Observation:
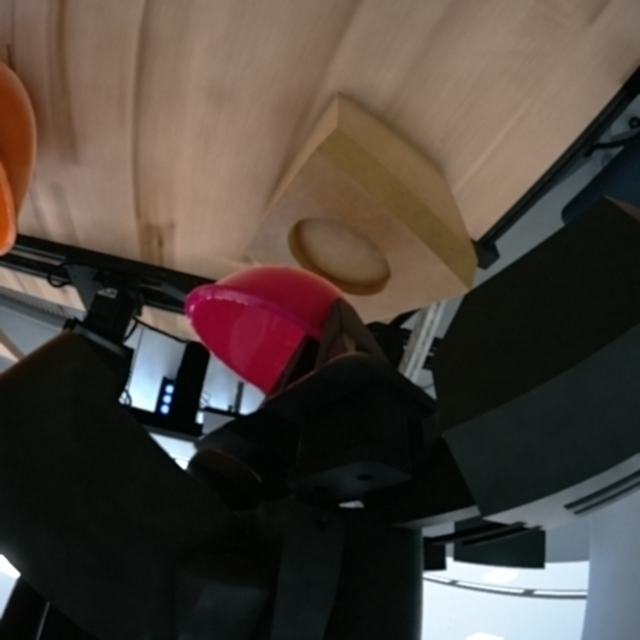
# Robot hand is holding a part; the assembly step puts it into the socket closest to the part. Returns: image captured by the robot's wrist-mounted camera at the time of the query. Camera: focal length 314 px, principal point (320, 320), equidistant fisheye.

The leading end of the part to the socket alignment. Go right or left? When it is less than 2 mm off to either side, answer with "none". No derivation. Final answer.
none
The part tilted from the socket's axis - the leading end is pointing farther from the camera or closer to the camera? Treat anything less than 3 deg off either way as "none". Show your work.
If it were straight, the part would be seen about 64° from end-on
It's seen about 56° from end-on
Its rear end leans 64 - 56 = 8° closer to the camera, so its leading end points farther from the camera
Answer: farther
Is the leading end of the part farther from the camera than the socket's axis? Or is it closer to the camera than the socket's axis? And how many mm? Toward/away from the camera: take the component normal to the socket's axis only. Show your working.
Leading end at (312, 298), socket at (336, 260)
Gap along the axis ≈ 27.1 mm
Pushed straight in, it lands at (330, 266)
Its miss has a component of 8.3 px farther from the camera
Scale that way ≈ 0.84 px/mm
Offset = 8.3 / 0.84 = 9.9 mm
Answer: 9.9 mm farther
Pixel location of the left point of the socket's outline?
(287, 232)
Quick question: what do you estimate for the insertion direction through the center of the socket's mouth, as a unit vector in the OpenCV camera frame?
[0.44, -0.81, 0.39]
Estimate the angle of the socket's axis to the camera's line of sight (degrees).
56
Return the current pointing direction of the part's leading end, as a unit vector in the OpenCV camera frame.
[0.41, -0.75, 0.52]
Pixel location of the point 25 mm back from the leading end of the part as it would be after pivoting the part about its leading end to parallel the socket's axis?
(293, 331)
